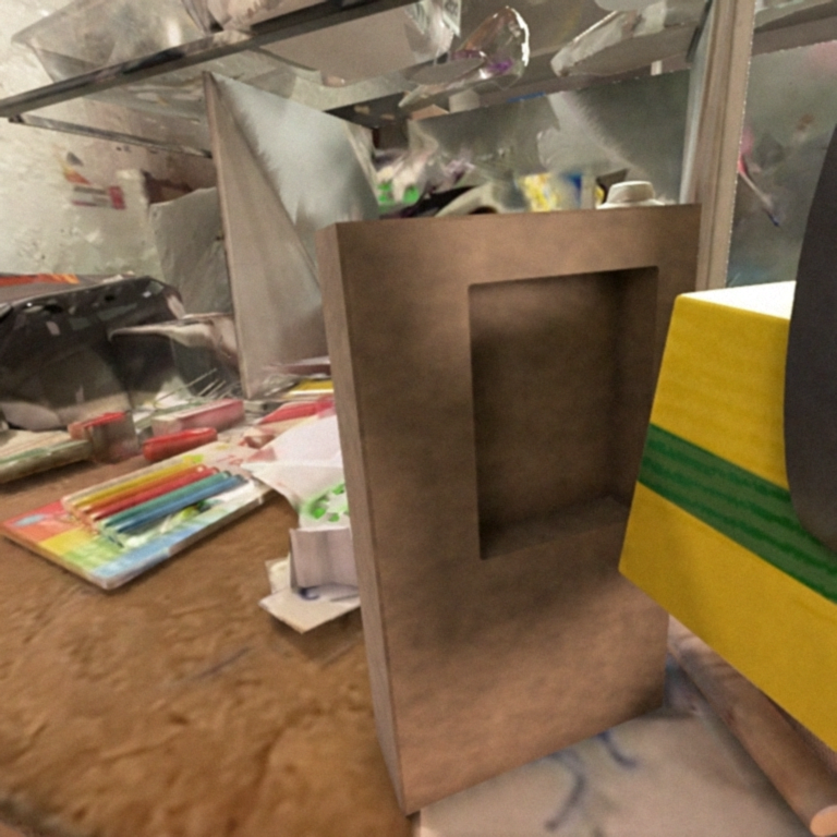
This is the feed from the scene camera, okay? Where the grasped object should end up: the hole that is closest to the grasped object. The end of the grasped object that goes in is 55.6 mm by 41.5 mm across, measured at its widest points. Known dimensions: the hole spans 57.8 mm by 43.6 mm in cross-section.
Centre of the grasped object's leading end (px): (716, 428)
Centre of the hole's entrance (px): (568, 415)
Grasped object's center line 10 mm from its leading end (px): (767, 449)
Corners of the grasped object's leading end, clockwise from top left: (674, 293), (824, 275), (745, 518), (615, 571)
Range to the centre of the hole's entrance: 11.4 cm
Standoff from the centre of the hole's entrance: 16.7 mm
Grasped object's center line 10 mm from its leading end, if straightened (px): (765, 443)
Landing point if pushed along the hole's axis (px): (653, 408)
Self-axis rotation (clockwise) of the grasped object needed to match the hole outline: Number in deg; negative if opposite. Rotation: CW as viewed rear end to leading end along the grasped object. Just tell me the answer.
-1
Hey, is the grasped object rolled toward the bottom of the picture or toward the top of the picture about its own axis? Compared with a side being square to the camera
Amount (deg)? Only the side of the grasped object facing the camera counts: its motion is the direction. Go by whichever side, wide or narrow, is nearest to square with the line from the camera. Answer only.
Down, 25 degrees
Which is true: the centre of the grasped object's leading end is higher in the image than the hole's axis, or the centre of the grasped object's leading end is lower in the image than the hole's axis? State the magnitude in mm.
Higher, 7.8 mm
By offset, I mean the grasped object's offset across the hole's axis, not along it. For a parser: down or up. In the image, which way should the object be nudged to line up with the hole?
down
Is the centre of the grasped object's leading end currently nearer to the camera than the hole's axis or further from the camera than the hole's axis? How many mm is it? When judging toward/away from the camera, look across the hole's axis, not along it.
Further, 21.2 mm
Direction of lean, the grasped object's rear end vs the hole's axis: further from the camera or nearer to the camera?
Further
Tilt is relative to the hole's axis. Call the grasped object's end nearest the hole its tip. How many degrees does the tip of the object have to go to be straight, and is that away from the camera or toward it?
10°, away from the camera
